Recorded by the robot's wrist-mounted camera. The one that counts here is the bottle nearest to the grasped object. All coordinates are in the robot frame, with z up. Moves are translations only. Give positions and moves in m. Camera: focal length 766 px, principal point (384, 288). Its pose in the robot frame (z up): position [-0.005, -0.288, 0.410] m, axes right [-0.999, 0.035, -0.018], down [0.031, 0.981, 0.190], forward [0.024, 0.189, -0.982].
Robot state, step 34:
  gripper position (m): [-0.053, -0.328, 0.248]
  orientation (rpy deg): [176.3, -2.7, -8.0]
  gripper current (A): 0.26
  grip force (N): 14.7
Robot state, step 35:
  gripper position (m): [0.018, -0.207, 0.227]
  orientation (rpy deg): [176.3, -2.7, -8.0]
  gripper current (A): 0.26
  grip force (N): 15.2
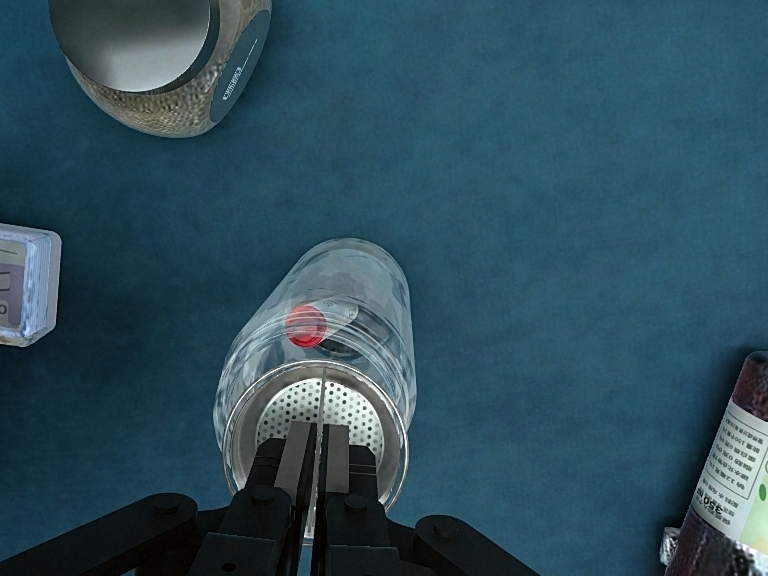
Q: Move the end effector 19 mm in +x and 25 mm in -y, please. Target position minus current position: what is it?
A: [0.019, -0.025, 0.000]

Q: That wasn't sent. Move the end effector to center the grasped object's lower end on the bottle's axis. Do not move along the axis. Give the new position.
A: [0.022, -0.209, 0.227]
